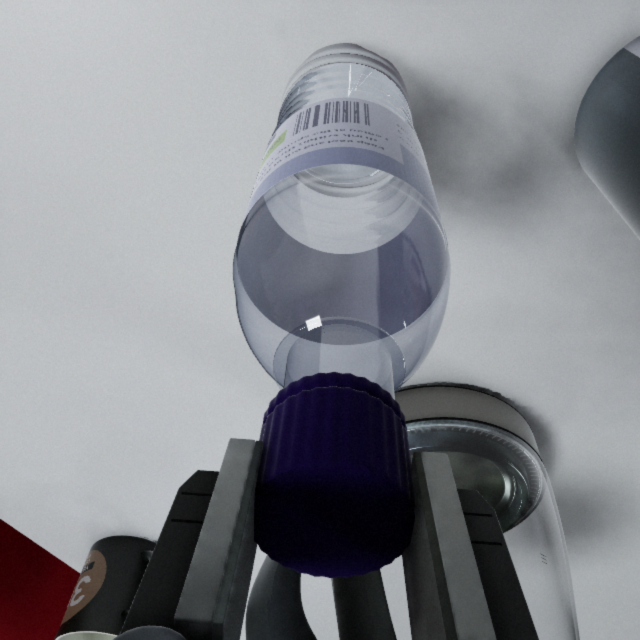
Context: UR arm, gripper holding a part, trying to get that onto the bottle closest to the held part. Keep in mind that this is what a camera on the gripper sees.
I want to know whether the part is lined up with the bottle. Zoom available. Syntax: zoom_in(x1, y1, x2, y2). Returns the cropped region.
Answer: zoom_in(160, 210, 530, 580)
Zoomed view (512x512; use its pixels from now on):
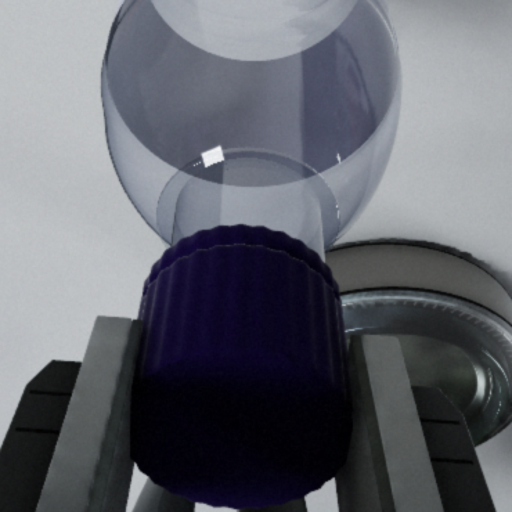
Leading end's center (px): (241, 302)
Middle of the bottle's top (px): (247, 224)
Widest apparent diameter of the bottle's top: 185 px
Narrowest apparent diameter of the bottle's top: 135 px
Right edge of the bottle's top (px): (341, 227)
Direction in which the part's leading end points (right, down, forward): [0.04, -0.51, 0.86]

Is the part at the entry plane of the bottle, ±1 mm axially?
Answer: No
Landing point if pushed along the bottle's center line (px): (243, 224)
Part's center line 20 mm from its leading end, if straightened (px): (237, 419)

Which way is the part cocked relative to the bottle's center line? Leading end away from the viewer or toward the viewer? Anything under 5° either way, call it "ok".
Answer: Away

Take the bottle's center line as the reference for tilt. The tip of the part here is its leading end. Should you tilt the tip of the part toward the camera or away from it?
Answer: toward

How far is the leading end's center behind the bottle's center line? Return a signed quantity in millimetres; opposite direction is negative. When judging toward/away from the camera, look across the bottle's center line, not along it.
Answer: -0.1
